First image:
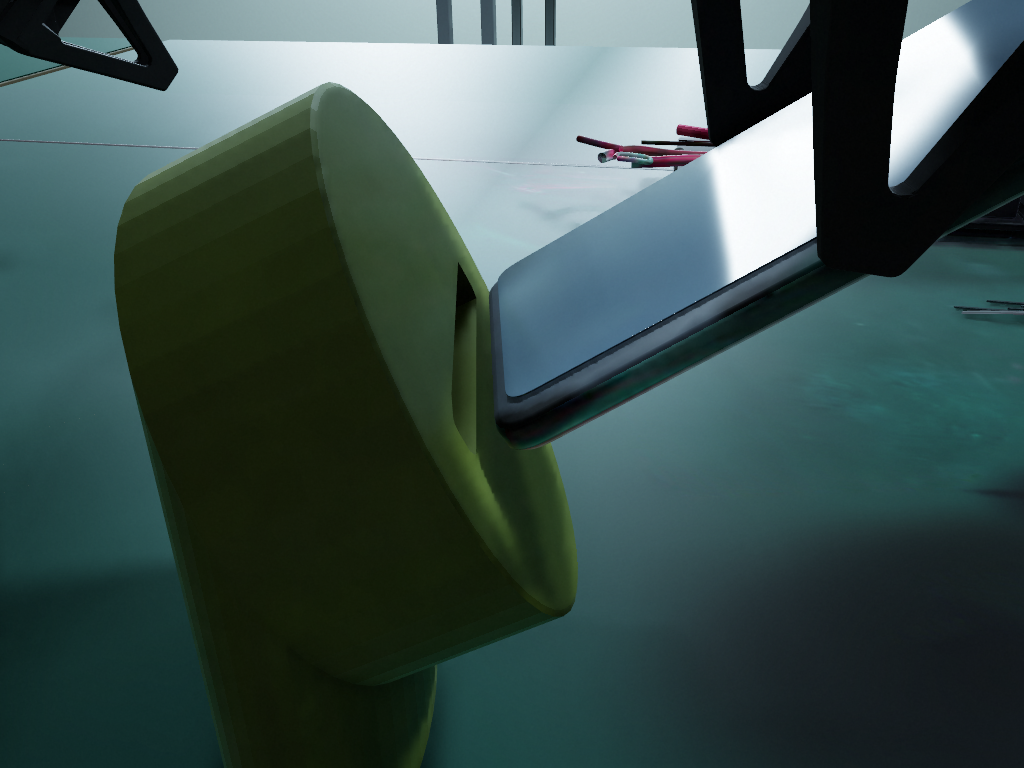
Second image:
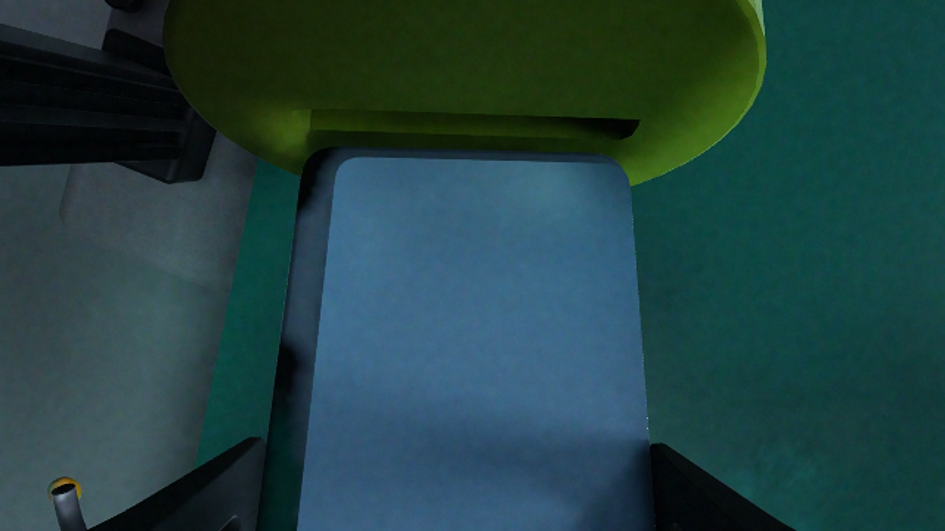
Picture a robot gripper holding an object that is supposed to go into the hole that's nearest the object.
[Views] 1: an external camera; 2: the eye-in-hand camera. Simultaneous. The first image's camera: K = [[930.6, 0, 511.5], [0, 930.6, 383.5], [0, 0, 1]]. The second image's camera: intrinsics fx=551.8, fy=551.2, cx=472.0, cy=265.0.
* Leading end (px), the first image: (495,361)
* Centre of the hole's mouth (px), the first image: (465,345)
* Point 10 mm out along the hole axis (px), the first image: (506,327)
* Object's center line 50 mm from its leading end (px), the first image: (695,250)
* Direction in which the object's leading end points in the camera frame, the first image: [-0.86, 0.47, 0.21]
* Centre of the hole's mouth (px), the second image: (465,124)
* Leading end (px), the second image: (465,153)
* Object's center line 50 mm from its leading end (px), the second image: (459,360)
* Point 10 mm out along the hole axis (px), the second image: (463,164)
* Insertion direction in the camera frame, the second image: [0.03, -0.98, 0.22]
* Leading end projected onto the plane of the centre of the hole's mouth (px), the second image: (465,137)
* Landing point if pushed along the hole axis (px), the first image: (478,368)
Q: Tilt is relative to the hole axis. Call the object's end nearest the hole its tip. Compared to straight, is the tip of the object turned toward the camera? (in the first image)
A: No
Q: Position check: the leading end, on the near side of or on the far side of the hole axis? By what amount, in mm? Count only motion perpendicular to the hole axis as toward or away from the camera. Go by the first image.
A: Far side, 3 mm
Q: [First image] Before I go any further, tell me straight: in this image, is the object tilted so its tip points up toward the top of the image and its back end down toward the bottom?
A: No
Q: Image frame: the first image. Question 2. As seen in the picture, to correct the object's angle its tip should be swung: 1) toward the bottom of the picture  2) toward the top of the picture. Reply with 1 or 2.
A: 2
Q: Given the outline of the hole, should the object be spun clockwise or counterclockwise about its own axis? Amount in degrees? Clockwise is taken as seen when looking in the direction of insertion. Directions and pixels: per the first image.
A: 0°
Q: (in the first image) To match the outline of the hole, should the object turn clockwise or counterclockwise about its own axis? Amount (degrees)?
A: 0°
